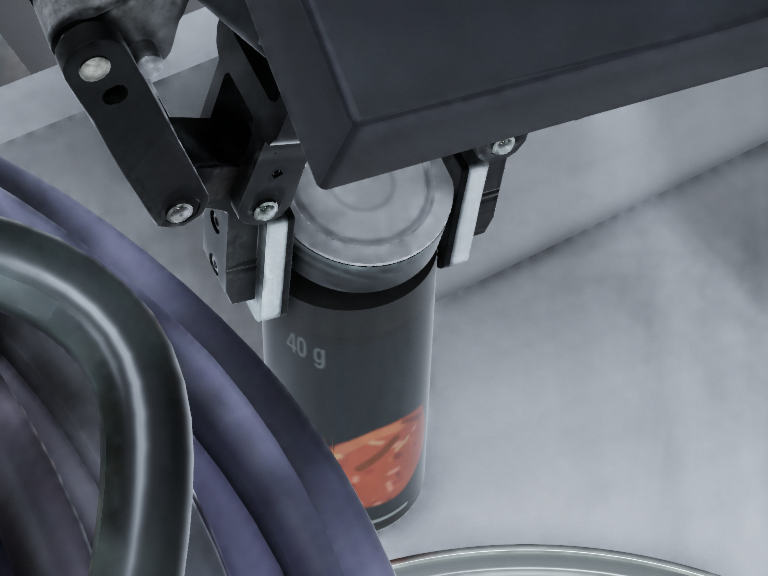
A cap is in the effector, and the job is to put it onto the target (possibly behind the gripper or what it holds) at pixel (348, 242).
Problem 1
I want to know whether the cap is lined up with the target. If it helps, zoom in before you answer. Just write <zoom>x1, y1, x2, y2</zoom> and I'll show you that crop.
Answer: <zoom>200, 60, 500, 360</zoom>
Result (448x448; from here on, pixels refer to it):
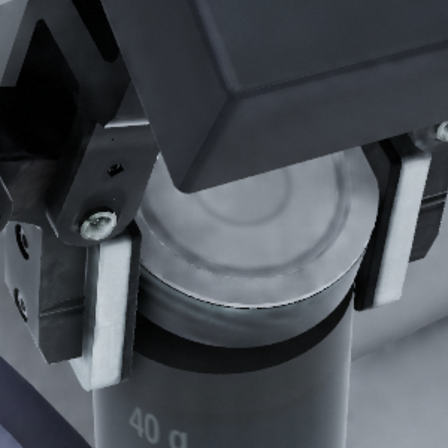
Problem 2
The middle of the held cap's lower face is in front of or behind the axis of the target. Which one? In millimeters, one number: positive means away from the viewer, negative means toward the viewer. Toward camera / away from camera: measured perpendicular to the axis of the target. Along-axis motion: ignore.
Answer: 1.3
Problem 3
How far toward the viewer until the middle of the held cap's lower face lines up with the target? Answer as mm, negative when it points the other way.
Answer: 1.3
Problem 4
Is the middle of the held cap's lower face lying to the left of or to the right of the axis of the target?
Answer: right
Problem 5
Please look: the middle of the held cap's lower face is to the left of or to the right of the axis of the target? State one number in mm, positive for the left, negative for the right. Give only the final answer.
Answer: -1.1
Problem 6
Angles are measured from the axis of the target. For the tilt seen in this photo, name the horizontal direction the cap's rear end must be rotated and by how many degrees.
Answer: Left, 8°
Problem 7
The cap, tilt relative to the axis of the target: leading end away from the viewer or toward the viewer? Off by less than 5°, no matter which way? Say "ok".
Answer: away
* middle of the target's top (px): (221, 272)
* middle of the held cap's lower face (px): (228, 226)
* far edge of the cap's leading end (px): (233, 110)
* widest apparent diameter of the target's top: 267 px
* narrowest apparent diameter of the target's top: 195 px
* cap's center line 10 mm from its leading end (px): (238, 191)
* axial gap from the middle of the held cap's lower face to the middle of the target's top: 8.6 mm
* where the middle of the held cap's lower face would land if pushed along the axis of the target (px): (228, 266)
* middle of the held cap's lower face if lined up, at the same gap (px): (221, 232)
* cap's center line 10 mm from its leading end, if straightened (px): (228, 178)
